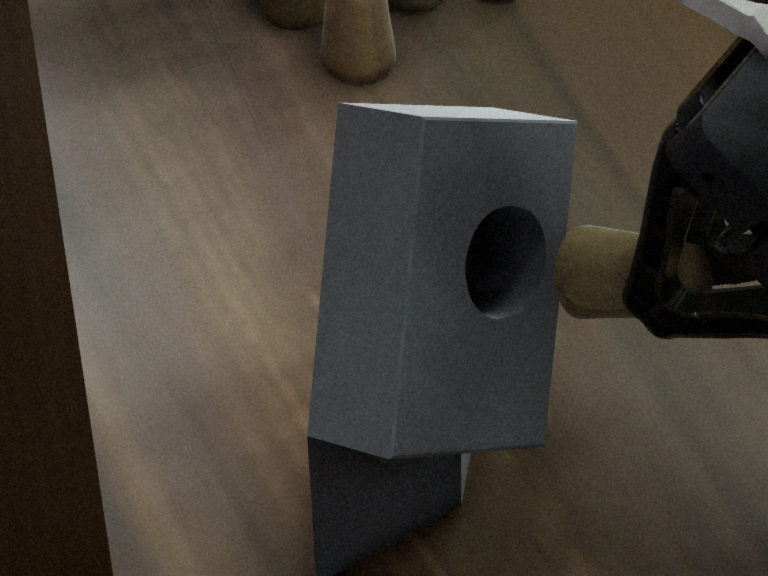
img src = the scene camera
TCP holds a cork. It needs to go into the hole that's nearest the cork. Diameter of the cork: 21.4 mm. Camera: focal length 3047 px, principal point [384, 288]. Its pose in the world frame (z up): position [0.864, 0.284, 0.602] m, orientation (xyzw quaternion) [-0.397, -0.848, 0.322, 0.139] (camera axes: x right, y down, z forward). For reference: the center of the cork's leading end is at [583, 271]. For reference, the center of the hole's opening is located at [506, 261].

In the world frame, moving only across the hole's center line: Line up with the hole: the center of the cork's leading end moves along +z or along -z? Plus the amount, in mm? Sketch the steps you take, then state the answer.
Move down in the image ≈ 1.4 mm, along [0.70, 0.30, -0.65]
Move farther from the camera ≈ -4.7 mm, along [-0.72, 0.29, -0.63]
z: 1.4 × -0.65 + -4.7 × -0.63 = 2.1 mm
=> 2.1 mm +z
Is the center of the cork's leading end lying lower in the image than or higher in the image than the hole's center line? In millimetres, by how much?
1.4 mm higher
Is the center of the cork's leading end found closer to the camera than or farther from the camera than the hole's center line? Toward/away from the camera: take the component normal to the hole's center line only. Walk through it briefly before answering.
Leading end at [583, 271], hole at [506, 261]
Gap along the axis ≈ 19.5 mm
Pushed straight in, it lands at [521, 258]
Its miss has a component of 14.0 px farther from the camera
Scale that way ≈ 2.99 px/mm
Offset = 14.0 / 2.99 = 4.7 mm
=> farther
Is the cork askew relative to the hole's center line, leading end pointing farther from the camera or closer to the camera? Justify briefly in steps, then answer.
If it were straight, the cork would be seen about 48° from end-on
It's seen about 52° from end-on
Its back end leans 52 - 48 = 4° farther from the camera, so its leading end points closer to the camera
=> closer
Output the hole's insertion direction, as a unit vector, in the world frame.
[0.00, -0.91, -0.42]
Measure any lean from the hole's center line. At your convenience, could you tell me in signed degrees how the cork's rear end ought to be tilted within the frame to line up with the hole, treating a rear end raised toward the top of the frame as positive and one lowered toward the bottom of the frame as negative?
-6°
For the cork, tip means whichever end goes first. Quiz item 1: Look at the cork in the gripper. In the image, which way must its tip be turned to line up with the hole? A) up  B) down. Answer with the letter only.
A
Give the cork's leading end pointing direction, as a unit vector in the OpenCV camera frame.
[-0.74, -0.06, 0.67]
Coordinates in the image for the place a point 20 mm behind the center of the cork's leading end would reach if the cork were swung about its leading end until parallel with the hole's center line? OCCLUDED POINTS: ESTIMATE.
[649, 285]
